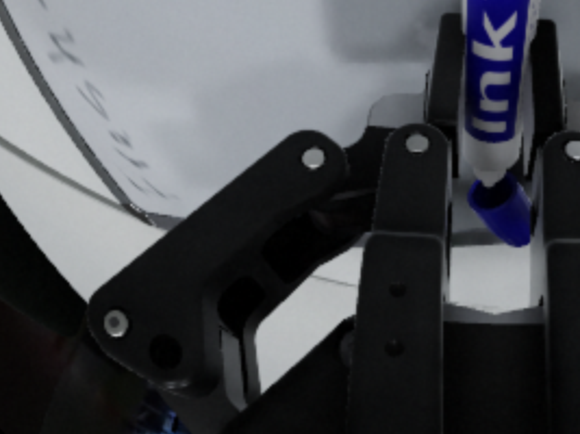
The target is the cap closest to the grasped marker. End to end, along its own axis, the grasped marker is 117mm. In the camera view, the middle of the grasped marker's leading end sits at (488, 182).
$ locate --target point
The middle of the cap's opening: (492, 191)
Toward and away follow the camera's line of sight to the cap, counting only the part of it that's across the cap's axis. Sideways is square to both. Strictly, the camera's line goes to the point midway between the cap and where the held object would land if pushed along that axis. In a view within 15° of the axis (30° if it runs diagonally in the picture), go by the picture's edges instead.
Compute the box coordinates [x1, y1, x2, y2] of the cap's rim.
[472, 174, 513, 209]
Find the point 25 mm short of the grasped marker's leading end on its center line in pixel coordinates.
(491, 135)
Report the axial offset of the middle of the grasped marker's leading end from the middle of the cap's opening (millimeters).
4.4
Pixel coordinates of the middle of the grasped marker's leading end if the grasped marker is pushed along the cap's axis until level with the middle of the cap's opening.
(494, 190)
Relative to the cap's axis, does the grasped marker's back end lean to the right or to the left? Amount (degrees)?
20 degrees right
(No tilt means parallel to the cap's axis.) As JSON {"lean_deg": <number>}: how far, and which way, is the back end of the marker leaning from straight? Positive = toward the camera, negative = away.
{"lean_deg": 17}
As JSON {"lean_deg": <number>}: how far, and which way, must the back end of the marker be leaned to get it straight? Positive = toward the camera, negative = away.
{"lean_deg": -17}
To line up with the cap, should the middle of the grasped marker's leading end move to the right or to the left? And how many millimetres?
0.7 mm left
